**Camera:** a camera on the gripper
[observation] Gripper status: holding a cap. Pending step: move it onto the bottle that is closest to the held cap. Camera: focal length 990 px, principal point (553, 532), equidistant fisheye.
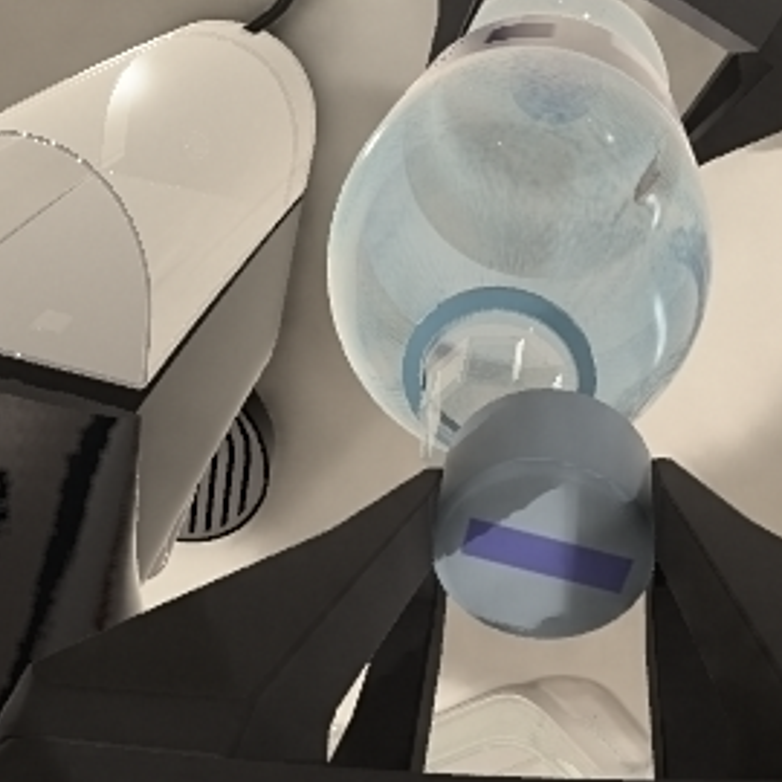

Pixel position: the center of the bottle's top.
(488, 438)
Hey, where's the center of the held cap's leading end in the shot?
(548, 482)
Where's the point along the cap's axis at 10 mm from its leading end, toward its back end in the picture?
(545, 524)
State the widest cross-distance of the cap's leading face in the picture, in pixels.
210 px
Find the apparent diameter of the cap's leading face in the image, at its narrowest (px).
176 px
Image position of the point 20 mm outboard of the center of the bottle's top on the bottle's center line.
(474, 515)
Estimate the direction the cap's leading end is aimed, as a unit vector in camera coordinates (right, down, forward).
[0.04, -0.58, 0.81]
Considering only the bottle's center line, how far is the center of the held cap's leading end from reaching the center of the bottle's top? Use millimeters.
17.1 mm
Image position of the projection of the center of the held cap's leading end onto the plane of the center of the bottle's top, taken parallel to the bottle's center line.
(553, 417)
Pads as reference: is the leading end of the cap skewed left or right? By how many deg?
0°
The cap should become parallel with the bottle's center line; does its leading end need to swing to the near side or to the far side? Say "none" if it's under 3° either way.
none
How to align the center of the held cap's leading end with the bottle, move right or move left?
left
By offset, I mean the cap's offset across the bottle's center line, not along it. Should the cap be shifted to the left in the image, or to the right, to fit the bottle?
It should be shifted to the left.
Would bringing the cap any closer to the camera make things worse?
Yes
